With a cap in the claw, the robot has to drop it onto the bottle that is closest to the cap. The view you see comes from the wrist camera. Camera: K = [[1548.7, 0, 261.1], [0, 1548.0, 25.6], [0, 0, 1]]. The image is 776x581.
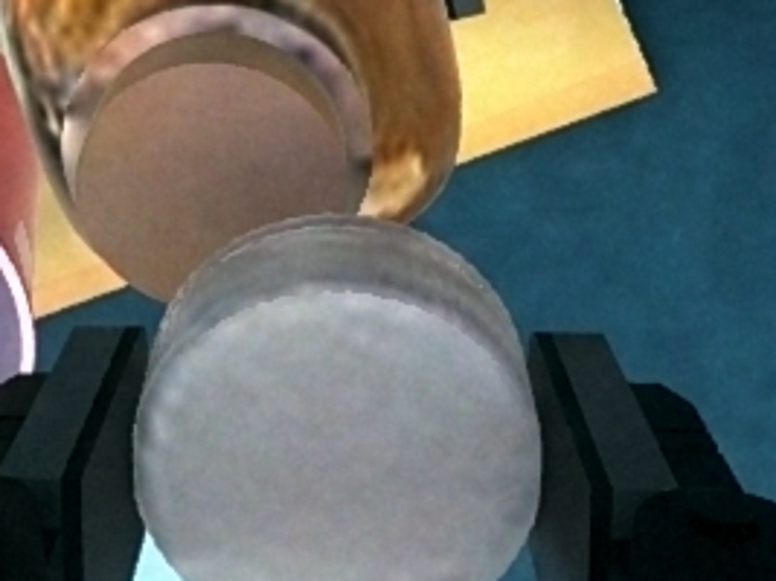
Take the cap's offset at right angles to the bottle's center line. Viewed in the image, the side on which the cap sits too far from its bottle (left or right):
Right

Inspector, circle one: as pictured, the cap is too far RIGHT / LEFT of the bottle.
Right

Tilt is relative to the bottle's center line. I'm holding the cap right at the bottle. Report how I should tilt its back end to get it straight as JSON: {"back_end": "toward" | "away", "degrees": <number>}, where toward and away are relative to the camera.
{"back_end": "away", "degrees": 4.0}

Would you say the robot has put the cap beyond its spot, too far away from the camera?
Yes

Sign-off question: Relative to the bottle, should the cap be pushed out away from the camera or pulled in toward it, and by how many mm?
In toward the camera, 8 mm

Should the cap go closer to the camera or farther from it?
Closer
